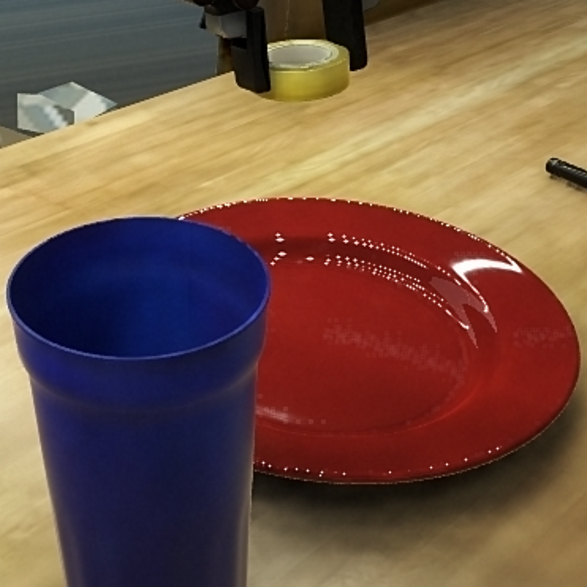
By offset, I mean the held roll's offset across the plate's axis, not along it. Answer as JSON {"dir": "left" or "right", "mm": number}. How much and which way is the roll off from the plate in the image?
{"dir": "left", "mm": 8.4}

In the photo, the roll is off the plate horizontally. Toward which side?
The left side

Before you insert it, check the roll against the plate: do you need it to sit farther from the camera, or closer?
Farther

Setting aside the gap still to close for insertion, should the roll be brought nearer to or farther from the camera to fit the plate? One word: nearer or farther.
farther

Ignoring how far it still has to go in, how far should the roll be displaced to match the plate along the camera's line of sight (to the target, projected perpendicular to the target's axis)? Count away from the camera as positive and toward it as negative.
+45.1 mm

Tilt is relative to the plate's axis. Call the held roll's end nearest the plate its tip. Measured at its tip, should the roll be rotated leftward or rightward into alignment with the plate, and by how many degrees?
Leftward, 3°

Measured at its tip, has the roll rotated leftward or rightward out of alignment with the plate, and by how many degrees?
Rightward, 3°

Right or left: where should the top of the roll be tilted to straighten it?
right
